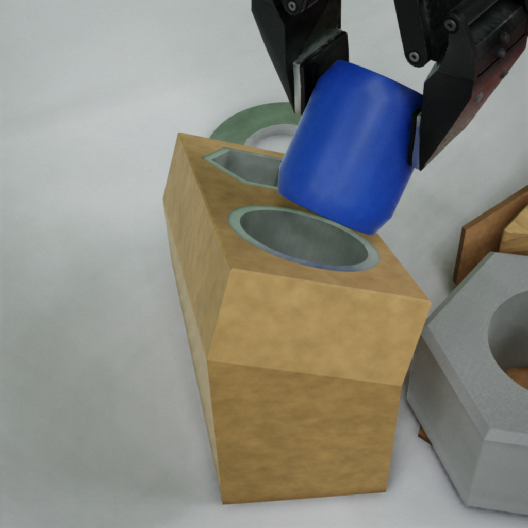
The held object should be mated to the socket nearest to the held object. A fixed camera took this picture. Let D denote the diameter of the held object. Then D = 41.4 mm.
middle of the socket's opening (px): (304, 236)
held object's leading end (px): (325, 213)
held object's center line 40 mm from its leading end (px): (375, 104)
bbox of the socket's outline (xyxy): [239, 210, 367, 265]
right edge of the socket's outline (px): (368, 255)
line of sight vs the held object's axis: 86°
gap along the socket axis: 8 mm
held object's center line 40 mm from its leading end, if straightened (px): (359, 100)
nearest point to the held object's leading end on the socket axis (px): (310, 214)
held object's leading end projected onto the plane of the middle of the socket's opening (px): (318, 235)
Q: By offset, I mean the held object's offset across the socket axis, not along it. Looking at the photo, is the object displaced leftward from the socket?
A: No
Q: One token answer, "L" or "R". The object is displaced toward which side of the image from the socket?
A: R
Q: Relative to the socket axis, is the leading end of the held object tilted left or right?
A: left
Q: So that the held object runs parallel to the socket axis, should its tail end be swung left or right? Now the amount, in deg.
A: left, 8°
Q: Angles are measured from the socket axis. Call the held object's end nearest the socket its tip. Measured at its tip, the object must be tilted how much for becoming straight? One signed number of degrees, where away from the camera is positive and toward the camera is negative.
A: +13°
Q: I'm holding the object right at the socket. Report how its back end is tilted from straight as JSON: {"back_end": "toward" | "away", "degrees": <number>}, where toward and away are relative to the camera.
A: {"back_end": "away", "degrees": 13}
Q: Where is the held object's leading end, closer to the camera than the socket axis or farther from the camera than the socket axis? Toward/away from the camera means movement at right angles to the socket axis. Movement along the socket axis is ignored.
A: farther
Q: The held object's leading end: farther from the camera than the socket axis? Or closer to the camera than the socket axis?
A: farther
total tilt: 15°
